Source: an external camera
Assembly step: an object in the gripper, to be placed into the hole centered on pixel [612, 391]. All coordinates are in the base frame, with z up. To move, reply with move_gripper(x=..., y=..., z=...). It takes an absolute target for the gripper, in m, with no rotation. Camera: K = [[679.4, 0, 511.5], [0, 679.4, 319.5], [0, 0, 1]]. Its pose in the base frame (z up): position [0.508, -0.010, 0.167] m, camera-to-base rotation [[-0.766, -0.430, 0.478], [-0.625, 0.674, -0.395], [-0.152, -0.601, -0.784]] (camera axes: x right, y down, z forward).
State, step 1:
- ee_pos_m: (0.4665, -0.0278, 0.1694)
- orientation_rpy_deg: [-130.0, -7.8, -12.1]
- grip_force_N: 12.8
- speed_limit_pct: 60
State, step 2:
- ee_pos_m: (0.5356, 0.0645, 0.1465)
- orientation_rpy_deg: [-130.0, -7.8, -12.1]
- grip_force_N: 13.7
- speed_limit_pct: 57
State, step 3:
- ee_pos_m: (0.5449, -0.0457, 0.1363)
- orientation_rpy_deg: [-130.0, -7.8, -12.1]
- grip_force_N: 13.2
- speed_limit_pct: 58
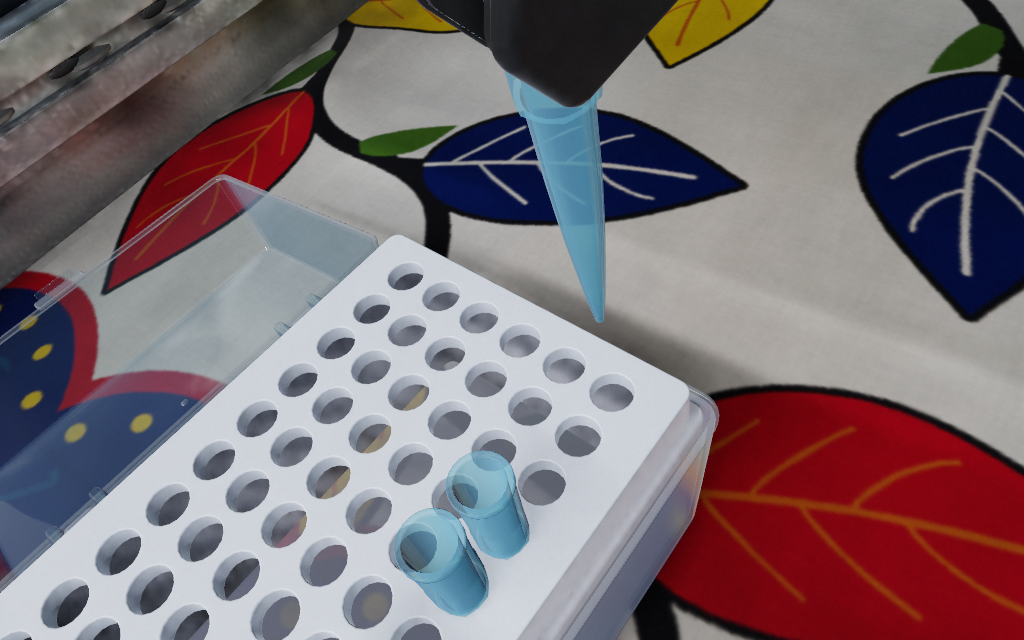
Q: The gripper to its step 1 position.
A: move_gripper(x=0.4665, y=-0.0278, z=0.1694)
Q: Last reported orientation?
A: [-130.0, -7.8, -12.1]
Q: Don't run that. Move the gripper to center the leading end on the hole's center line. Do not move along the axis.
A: move_gripper(x=0.5418, y=-0.0435, z=0.1363)
